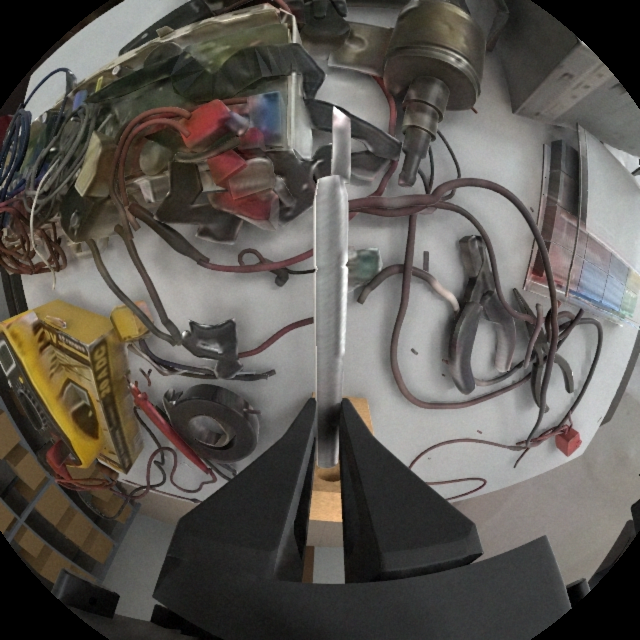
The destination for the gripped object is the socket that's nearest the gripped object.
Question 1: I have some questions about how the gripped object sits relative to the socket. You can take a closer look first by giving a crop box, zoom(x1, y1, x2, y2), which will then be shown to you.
zoom(280, 400, 380, 500)
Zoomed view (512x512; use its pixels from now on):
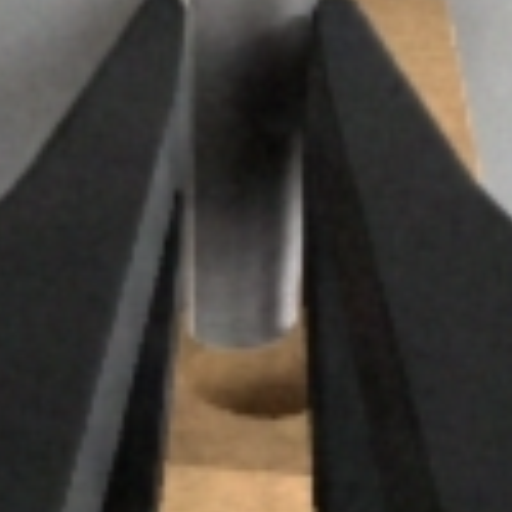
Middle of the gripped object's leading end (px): (237, 335)
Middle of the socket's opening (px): (255, 380)
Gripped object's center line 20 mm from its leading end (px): (241, 217)
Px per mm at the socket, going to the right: 9.7
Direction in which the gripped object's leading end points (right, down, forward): [0.00, 0.90, 0.43]
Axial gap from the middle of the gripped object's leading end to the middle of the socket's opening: 6.5 mm
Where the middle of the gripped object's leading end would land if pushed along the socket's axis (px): (227, 372)
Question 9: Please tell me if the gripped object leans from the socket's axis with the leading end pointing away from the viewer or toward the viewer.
Away
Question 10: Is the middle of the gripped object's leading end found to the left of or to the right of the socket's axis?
Left
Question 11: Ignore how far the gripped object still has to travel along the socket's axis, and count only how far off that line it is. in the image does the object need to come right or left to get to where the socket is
right
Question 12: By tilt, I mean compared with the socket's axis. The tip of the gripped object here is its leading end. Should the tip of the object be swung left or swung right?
It should be swung left.
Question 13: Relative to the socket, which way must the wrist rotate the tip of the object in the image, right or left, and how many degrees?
Left, 7 degrees
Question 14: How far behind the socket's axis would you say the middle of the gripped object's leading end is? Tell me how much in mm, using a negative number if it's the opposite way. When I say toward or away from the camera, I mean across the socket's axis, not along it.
0.0
